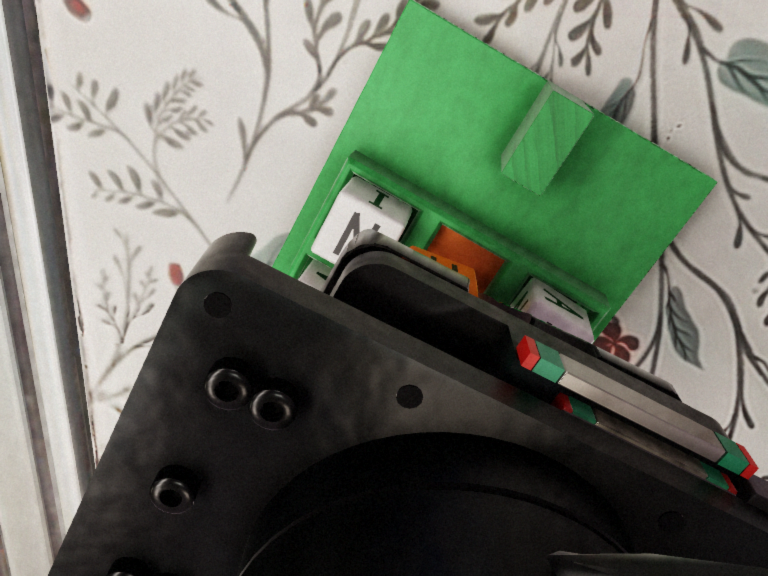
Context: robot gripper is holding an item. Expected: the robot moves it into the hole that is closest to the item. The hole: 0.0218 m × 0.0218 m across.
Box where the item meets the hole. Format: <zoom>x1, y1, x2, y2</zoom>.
<zoom>300, 120, 570, 390</zoom>
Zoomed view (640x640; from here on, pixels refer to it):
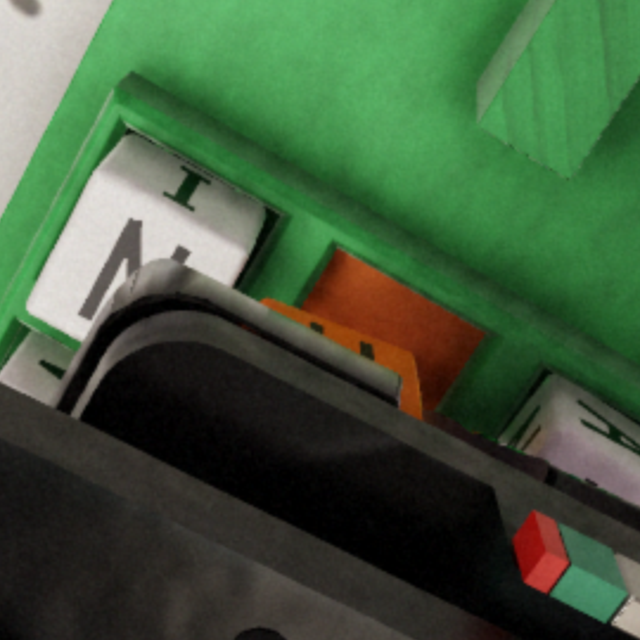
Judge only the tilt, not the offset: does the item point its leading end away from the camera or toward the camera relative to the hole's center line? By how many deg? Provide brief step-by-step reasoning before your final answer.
Leading end at (307, 392)
10 mm back along its center line: (307, 430)
If it were straight, that would be at (299, 424)
The difference has a component of 4.4 px away from the camera
At about 8.01 px/mm, that's 4.4 / 8.01 = 0.5 mm
Its tail end leans asin(0.5 / 10) = 3° that way, so its leading end points toward the camera
=> toward, 3 degrees
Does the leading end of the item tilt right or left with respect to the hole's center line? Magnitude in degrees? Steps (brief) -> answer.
Leading end at (307, 392)
10 mm back along its center line: (307, 430)
If it were straight, that would be at (299, 424)
The difference has a component of 9.8 px right
At about 8.73 px/mm, that's 9.8 / 8.73 = 1.1 mm
Its tail end leans asin(1.1 / 10) = 6° that way, so its leading end points left
=> left, 6 degrees
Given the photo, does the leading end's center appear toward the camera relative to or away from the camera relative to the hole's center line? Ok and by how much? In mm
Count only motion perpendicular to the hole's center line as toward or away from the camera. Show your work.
Leading end at (307, 392), hole at (367, 367)
Gap along the axis ≈ 7.9 mm
Pushed straight in, it lands at (313, 369)
Its miss has a component of 13.1 px away from the camera
Scale that way ≈ 7.53 px/mm
Offset = 13.1 / 7.53 = 1.7 mm
=> away, 1.7 mm
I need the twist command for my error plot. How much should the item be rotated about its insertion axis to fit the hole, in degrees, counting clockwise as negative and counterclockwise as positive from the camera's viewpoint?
-7°
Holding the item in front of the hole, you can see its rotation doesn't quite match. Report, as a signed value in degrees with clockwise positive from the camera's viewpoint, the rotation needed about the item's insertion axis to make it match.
+7 degrees
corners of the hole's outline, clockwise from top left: (333, 242), (500, 338), (400, 487), (240, 395)
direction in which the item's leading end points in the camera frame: [0.05, -0.44, 0.90]
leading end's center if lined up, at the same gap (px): (363, 390)
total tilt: 7 degrees
